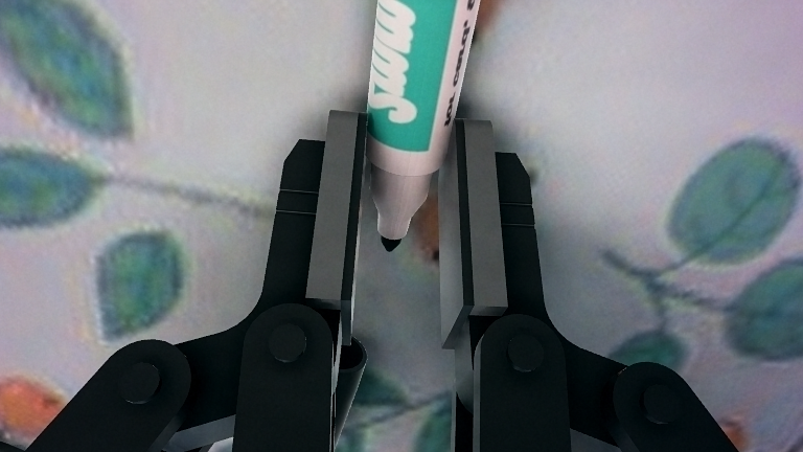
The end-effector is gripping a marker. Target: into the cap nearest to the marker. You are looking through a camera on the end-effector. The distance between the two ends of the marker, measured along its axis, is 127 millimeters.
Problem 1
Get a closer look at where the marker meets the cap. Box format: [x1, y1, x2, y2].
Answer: [220, 60, 580, 420]
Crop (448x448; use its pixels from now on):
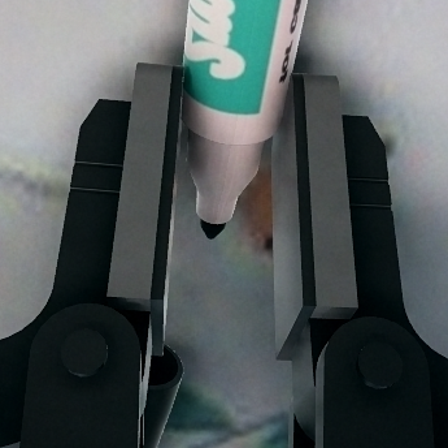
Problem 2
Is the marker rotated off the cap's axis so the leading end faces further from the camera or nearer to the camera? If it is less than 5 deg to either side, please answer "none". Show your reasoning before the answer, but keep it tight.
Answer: If it were straight, the marker would be seen about 61° from end-on
It's seen about 46° from end-on
Its rear end leans 61 - 46 = 15° nearer to the camera, so its leading end points further from the camera
Answer: Further
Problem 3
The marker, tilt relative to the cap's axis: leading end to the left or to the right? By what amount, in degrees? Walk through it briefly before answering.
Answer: Leading end at (210, 236)
30 mm back along its center line: (233, 95)
If it were straight, that would be at (260, 80)
The difference has a component of 22.5 px to the left
At about 6.35 px/mm, that's 22.5 / 6.35 = 3.5 mm
Its rear end leans asin(3.5 / 30) = 7° that way, so its leading end points to the right
Answer: Right, 7 deg
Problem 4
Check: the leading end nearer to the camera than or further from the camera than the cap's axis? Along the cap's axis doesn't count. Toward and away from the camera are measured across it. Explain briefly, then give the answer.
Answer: Leading end at (210, 236), cap at (146, 361)
Gap along the axis ≈ 29.3 mm
Pushed straight in, it lands at (171, 359)
Its miss has a component of 9.4 px further from the camera
Scale that way ≈ 3.31 px/mm
Offset = 9.4 / 3.31 = 2.8 mm
Answer: Further
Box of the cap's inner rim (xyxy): [113, 340, 177, 385]
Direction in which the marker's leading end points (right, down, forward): [-0.13, 0.74, 0.66]
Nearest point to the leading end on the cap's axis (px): (184, 235)
